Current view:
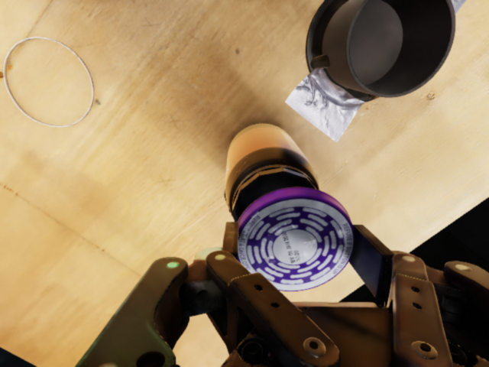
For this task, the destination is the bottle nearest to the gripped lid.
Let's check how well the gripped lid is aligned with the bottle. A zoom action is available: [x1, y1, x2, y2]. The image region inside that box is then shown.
[190, 120, 400, 330]
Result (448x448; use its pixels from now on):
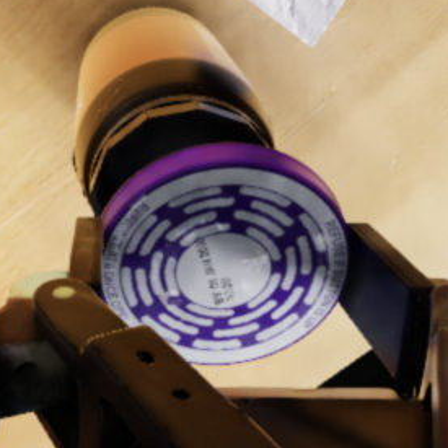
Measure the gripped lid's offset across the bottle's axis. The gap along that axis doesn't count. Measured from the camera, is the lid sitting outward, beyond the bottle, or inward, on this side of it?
Outward
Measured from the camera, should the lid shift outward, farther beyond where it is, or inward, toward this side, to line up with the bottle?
Inward
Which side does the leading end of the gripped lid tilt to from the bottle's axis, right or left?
Right
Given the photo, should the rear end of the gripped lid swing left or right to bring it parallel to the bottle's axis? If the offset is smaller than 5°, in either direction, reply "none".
none
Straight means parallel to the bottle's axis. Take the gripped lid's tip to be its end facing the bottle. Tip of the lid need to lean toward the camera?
No
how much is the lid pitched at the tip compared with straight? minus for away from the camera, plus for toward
+4°
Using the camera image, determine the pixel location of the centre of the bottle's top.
[188, 200]
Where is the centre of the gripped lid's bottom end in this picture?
[218, 252]
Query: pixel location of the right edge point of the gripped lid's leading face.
[343, 219]
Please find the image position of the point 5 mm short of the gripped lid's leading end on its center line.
[221, 263]
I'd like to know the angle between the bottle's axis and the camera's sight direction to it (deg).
30°
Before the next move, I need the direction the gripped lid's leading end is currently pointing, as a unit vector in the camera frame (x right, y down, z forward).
[-0.01, -0.45, 0.89]
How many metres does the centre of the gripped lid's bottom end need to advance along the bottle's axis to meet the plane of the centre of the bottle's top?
0.026 m
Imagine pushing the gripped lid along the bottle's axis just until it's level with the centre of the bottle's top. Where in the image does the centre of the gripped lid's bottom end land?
[202, 204]
